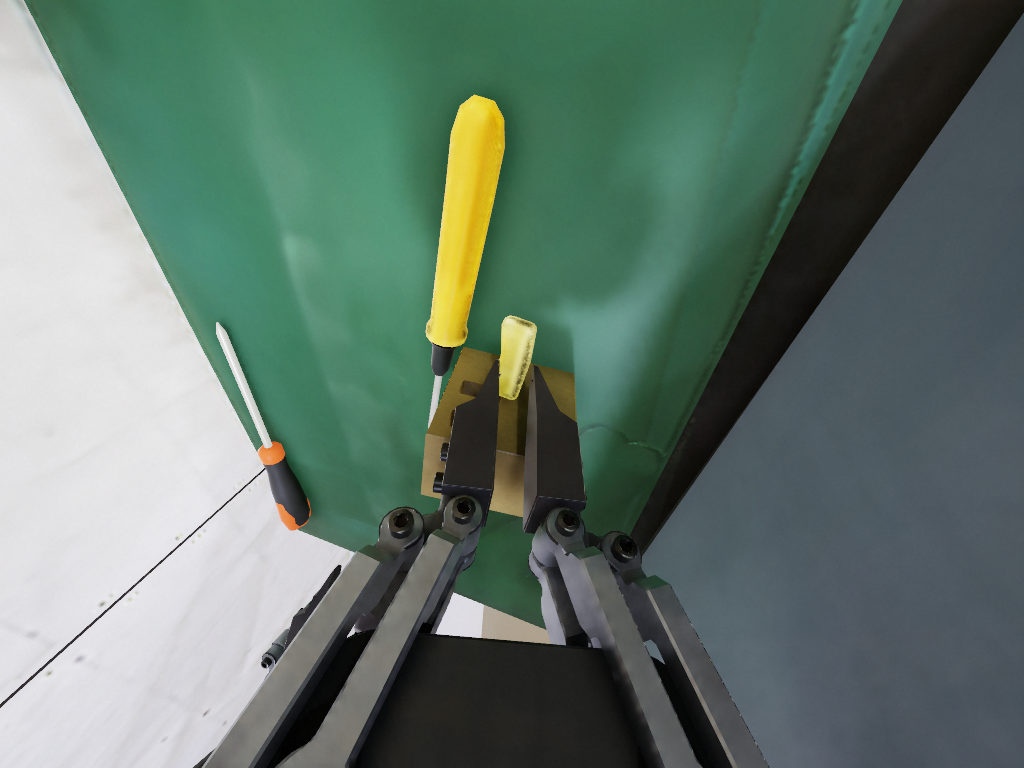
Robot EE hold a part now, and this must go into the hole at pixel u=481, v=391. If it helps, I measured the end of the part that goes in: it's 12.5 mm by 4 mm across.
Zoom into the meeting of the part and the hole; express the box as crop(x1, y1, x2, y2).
crop(430, 300, 570, 440)
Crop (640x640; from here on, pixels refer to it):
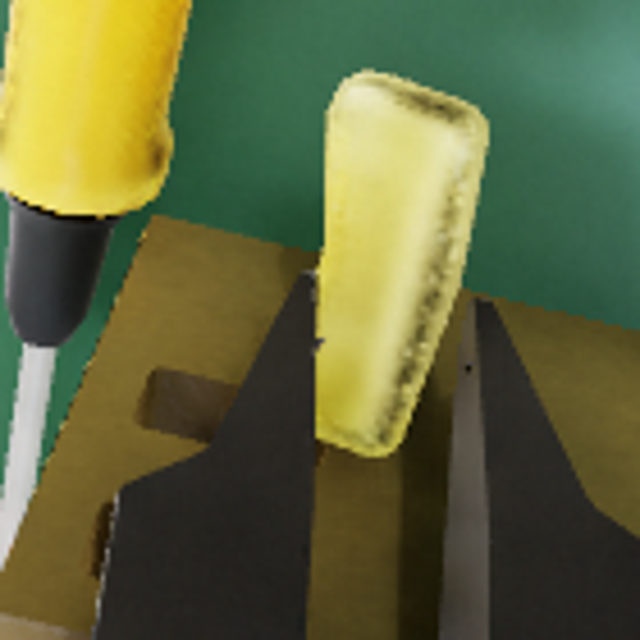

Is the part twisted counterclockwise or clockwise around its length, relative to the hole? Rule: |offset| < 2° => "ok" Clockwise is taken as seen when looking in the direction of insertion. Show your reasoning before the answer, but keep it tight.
Across its leading end, its midline runs from (284, 417) to (393, 453)
Matched to the hole, that would run from (282, 422) to (395, 449)
So it's rolled about 8° clockwise
=> clockwise

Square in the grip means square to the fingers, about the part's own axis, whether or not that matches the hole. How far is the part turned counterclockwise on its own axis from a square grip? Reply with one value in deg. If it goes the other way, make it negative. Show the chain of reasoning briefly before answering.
Across its leading end, its midline runs from (284, 417) to (393, 453)
Square in the fingers, that would run from (282, 425) to (395, 445)
So it's rolled about 13° clockwise
=> -13

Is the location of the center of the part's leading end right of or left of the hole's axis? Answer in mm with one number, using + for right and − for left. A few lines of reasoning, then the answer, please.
Leading end at (339, 435), hole at (235, 416)
Gap along the axis ≈ 0.9 mm
Pushed straight in, it lands at (337, 442)
Its miss has a component of 104.8 px right
Scale that way ≈ 11.04 px/mm
Offset = 104.8 / 11.04 = 9.5 mm
=> 9.5
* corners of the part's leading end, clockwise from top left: (290, 405), (398, 440), (388, 467), (278, 430)
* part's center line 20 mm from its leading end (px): (385, 256)
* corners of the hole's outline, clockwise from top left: (152, 364), (336, 408), (322, 470), (129, 425)
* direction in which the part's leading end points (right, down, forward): [-0.21, 0.76, 0.61]
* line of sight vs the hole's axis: 50°
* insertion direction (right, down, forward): [-0.21, 0.76, 0.61]
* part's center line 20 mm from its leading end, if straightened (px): (385, 256)
